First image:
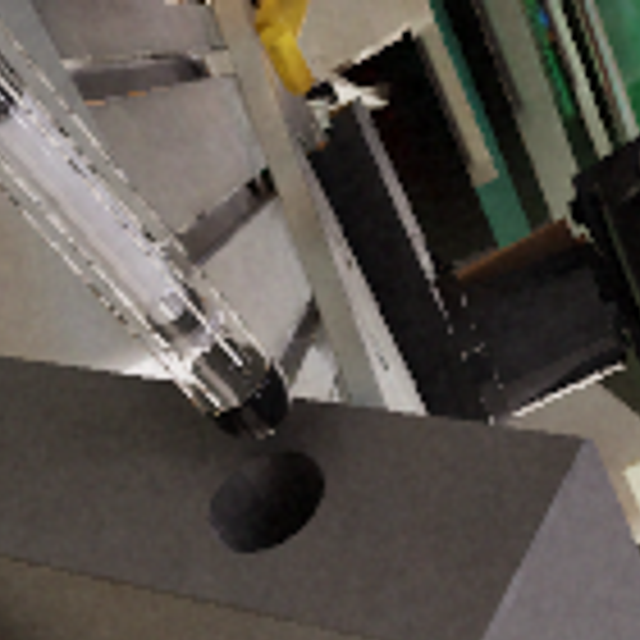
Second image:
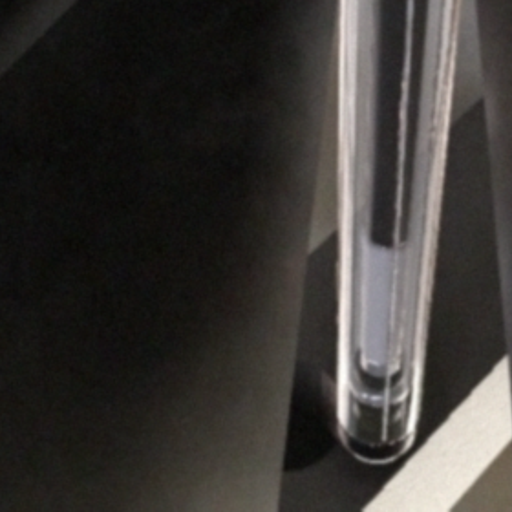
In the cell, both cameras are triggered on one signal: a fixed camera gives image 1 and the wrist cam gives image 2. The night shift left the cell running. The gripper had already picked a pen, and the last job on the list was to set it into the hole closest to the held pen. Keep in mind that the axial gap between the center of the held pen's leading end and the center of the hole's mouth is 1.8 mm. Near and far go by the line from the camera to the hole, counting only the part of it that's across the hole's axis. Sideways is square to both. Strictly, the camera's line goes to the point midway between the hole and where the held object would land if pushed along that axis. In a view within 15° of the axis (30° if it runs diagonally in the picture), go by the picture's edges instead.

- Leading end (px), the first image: (260, 412)
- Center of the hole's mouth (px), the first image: (265, 500)
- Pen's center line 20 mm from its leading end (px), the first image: (131, 261)
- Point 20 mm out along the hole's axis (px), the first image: (151, 347)
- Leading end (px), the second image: (377, 431)
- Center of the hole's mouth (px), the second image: (285, 413)
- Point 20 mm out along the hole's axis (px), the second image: (283, 328)
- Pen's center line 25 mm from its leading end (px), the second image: (384, 300)
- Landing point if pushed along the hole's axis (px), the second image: (376, 437)
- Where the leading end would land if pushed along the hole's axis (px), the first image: (269, 424)
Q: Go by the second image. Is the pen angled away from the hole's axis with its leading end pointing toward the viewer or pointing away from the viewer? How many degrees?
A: 5.1° toward
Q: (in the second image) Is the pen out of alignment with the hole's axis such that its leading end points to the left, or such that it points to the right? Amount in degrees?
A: 0.7° right
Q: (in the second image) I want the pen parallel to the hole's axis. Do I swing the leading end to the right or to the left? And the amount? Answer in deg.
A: 0.7° left
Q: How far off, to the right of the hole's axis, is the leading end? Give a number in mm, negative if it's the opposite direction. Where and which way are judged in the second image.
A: 9.8
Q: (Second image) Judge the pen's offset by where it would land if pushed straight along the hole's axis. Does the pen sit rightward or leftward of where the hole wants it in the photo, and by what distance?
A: Rightward, 9.8 mm
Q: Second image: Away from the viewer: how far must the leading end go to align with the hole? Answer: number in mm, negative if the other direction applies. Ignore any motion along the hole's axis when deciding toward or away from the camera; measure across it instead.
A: 2.5
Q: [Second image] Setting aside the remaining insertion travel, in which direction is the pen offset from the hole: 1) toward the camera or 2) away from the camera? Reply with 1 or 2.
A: 1
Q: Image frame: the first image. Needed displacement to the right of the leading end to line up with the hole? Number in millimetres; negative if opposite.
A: -4.7
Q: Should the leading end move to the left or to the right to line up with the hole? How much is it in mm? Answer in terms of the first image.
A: 4.7 mm left
